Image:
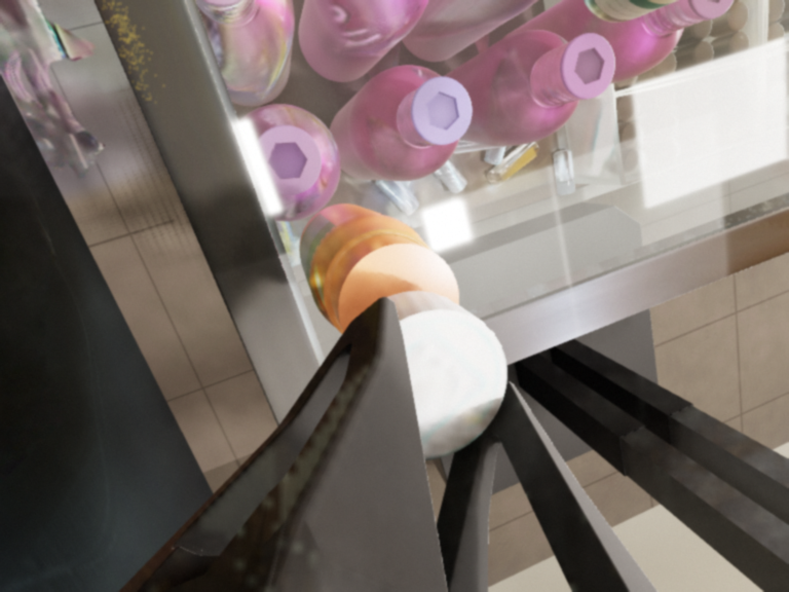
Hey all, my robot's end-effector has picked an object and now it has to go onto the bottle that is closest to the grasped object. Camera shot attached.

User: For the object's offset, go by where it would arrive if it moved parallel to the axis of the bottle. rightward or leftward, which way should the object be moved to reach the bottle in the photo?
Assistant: rightward
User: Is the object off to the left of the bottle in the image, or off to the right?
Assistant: It's off to the left.
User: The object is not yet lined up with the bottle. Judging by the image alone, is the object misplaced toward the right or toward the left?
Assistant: Toward the left
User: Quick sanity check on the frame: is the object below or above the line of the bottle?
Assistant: Below
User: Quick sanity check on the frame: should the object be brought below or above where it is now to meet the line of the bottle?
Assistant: Above
